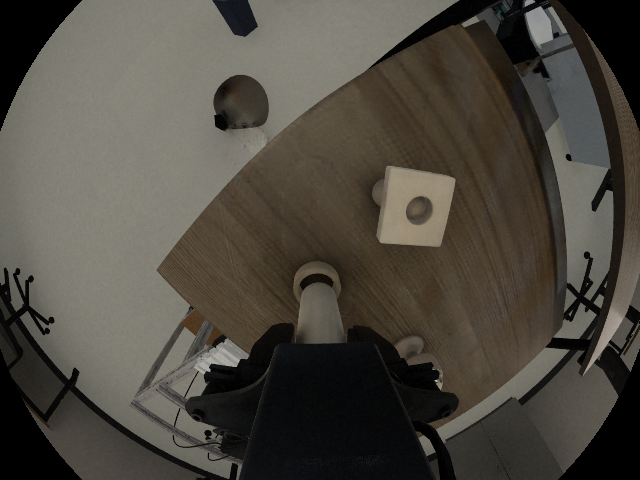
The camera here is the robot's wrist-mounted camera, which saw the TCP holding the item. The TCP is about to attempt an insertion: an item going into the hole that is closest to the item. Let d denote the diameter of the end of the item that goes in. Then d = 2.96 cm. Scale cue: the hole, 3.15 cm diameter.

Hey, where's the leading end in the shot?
(318, 298)
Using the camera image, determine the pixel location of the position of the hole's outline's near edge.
(315, 273)
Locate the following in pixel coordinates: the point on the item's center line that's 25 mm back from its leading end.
(319, 312)
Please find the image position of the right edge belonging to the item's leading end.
(335, 297)
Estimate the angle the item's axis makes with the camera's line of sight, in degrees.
24
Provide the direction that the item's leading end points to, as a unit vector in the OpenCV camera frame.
[-0.05, -0.17, 0.98]
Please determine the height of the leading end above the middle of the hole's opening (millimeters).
8.1
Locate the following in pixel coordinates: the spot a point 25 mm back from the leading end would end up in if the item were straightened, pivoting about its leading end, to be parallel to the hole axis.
(320, 316)
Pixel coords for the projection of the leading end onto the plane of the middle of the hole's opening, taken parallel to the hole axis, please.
(318, 293)
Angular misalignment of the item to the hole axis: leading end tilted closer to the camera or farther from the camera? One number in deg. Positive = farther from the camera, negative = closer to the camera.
9
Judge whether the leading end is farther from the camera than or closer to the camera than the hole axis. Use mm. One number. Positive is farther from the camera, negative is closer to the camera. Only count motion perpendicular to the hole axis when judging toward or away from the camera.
3.4
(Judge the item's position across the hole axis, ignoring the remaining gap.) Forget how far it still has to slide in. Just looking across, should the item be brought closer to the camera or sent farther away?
closer
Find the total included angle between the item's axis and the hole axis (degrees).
10
